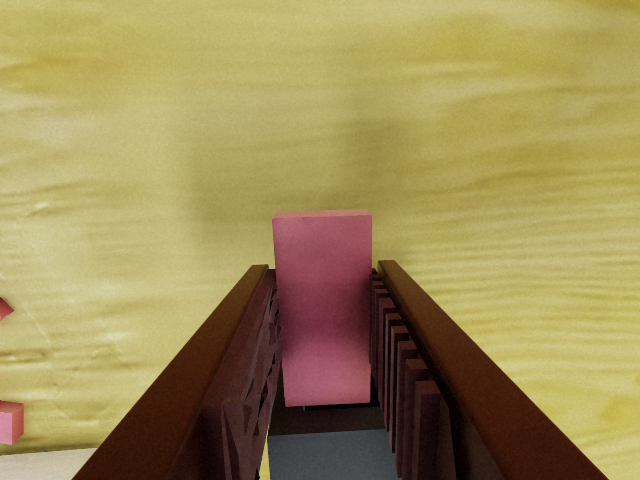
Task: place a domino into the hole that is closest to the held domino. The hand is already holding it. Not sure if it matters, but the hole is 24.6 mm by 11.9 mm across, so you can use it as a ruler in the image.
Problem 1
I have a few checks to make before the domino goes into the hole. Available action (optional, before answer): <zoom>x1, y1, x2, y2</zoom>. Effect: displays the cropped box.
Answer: <zoom>190, 140, 530, 480</zoom>
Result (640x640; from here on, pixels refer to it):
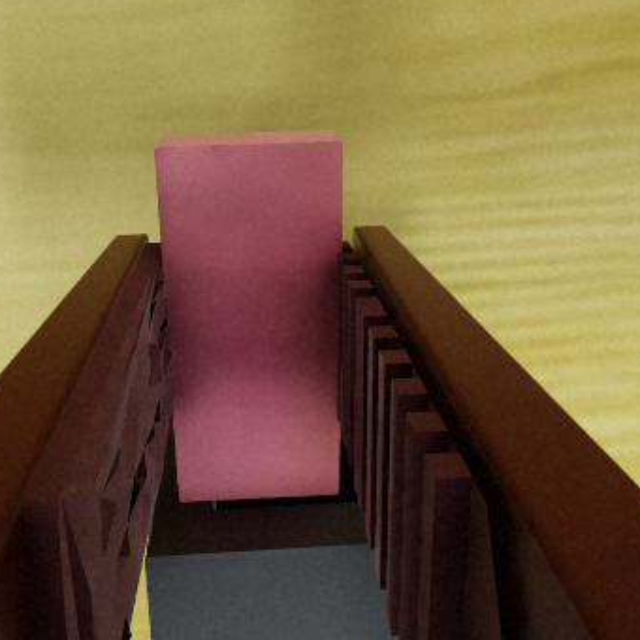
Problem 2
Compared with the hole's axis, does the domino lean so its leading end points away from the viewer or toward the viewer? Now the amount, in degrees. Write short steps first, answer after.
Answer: If it were straight, the domino would be seen about 51° from end-on
It's seen about 49° from end-on
Its tail end leans 51 - 49 = 2° toward the viewer, so its leading end points away from the viewer
=> Away, 2°
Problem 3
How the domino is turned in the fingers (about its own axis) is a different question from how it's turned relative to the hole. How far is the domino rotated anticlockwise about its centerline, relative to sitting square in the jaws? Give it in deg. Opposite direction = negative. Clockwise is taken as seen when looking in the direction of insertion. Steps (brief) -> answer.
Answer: Across its leading end, its midline runs from (181, 482) to (334, 474)
Square in the fingers, that would run from (181, 480) to (334, 476)
So it's rolled about 2° anticlockwise
=> 2
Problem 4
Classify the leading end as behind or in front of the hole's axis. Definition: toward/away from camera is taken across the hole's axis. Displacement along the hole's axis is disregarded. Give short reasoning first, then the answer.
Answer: Leading end at (258, 478), hole at (305, 471)
Gap along the axis ≈ 0.6 mm
Pushed straight in, it lands at (258, 482)
Its miss has a component of 11.1 px toward the viewer
Scale that way ≈ 5.23 px/mm
Offset = 11.1 / 5.23 = 2.1 mm
=> In front
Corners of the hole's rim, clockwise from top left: (213, 448), (384, 438), (409, 498), (212, 510)
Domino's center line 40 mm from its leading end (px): (249, 183)
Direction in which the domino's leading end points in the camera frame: [0.03, 0.96, 0.27]
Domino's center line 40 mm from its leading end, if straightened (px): (249, 180)
